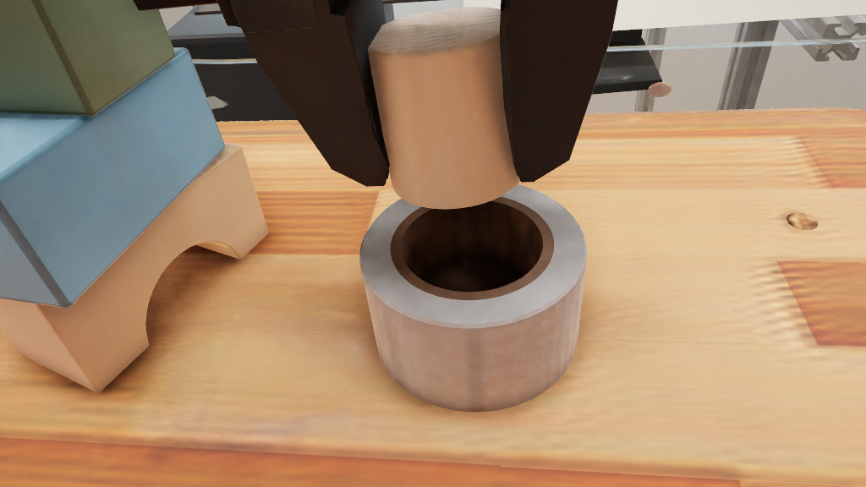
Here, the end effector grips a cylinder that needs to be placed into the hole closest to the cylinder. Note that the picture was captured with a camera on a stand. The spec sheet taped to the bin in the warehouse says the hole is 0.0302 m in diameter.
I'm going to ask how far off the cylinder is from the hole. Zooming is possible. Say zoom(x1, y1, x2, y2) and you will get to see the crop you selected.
zoom(240, 20, 690, 470)
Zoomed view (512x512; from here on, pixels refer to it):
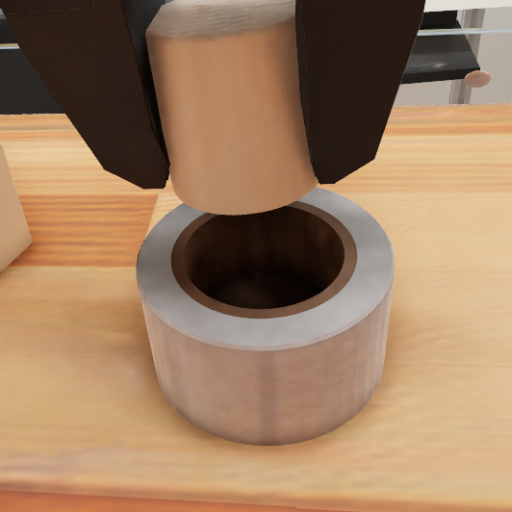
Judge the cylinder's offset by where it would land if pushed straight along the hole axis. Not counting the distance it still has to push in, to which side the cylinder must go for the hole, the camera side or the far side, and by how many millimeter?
To the camera side, 8.4 mm.
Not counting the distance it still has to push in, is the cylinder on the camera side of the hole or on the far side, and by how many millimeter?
On the far side, 8.4 mm.
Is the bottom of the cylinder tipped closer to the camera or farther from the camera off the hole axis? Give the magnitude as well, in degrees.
5 degrees closer
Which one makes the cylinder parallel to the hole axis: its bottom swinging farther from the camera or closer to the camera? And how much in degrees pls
5 degrees farther
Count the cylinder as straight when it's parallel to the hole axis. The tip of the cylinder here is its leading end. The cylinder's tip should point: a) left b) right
a
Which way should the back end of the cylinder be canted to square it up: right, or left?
It should be canted right.
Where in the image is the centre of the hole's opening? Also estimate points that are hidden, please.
[262, 252]
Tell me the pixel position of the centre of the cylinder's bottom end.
[247, 175]
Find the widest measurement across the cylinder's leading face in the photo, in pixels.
153
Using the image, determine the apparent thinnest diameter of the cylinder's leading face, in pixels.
73
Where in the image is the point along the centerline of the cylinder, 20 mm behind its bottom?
[233, 72]
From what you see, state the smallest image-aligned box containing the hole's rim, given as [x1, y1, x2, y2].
[183, 204, 344, 308]
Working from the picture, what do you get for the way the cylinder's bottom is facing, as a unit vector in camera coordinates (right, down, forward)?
[0.14, 0.81, 0.56]
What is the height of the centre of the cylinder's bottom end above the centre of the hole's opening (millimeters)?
11.6
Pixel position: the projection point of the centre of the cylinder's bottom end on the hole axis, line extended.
[260, 201]
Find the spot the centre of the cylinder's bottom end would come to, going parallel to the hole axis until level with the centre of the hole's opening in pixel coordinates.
[251, 225]
